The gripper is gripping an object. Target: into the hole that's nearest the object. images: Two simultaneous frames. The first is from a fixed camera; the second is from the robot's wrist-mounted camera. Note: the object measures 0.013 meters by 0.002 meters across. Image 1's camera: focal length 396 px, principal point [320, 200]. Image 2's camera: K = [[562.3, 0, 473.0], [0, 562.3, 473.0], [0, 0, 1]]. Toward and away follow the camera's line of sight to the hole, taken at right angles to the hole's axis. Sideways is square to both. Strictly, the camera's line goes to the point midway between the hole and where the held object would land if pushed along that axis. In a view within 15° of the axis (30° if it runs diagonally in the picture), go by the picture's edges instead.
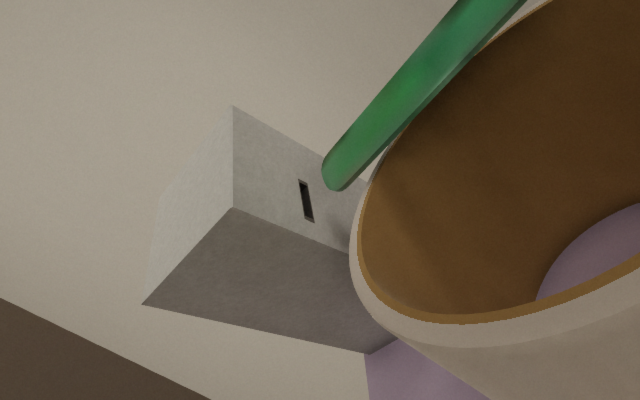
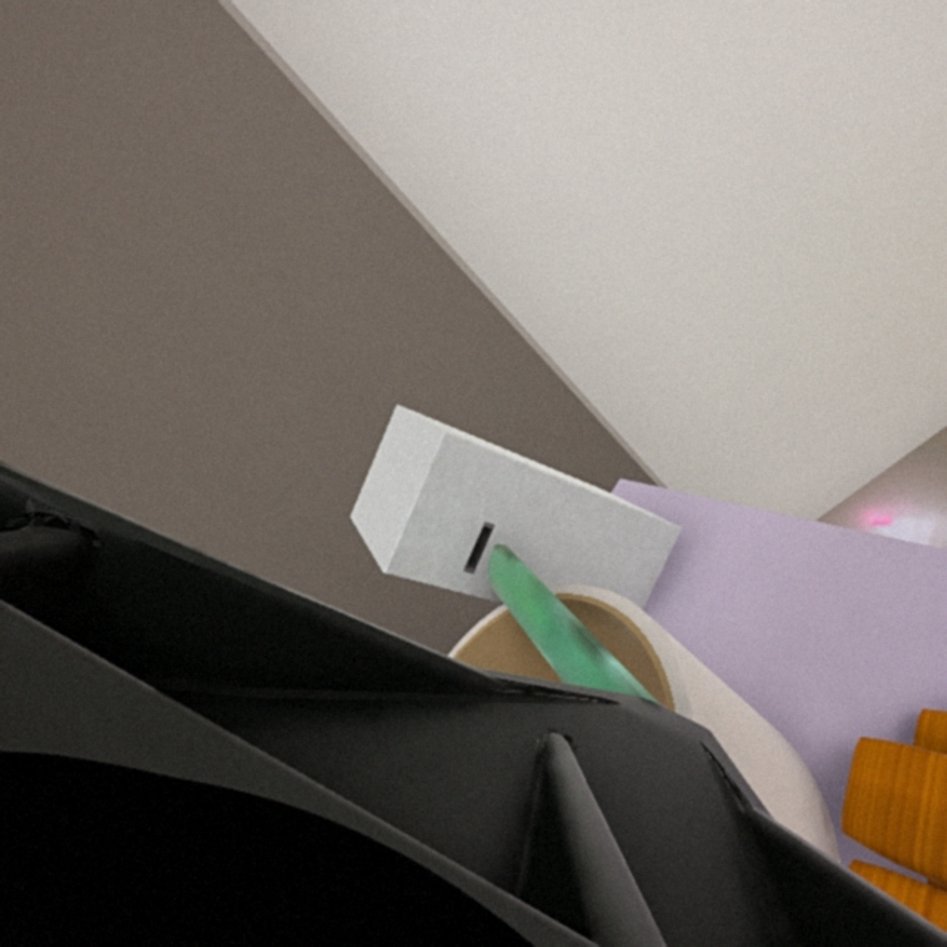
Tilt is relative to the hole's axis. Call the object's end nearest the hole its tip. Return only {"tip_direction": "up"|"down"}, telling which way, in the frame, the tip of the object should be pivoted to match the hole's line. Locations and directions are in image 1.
{"tip_direction": "up"}
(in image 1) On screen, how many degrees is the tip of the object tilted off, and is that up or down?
4°, down
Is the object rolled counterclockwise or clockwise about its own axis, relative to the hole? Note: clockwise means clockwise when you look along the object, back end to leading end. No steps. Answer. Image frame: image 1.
counterclockwise
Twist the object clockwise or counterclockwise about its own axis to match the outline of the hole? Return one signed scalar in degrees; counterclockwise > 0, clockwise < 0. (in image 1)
-13
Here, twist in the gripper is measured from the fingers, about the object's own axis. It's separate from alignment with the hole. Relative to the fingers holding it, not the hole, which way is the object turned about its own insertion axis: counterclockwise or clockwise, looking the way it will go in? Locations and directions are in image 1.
Counterclockwise
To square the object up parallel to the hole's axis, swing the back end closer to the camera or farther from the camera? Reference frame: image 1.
farther
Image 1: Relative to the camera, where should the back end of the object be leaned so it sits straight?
Away from the camera
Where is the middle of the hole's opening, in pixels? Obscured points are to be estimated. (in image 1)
[306, 200]
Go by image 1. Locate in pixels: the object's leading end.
[326, 182]
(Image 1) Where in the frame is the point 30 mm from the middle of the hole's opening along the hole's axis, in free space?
[375, 134]
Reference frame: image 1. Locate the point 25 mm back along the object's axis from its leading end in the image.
[381, 121]
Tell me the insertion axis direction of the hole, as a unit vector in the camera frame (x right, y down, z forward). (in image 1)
[-0.65, 0.59, 0.48]
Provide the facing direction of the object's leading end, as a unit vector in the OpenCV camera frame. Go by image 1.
[-0.57, 0.61, 0.55]
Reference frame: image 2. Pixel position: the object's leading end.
[492, 559]
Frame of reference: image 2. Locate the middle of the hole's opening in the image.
[479, 547]
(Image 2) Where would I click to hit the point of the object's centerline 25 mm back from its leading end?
[523, 595]
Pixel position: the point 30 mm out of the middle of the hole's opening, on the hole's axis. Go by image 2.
[523, 589]
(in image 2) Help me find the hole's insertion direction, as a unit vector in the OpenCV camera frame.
[-0.39, -0.26, 0.88]
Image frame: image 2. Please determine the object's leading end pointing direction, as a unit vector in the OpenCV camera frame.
[-0.29, -0.24, 0.93]
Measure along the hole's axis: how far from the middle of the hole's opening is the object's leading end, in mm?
9 mm
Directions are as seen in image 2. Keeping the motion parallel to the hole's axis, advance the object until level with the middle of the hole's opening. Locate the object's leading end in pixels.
[480, 547]
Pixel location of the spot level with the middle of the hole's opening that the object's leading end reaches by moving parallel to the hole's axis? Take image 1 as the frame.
[307, 200]
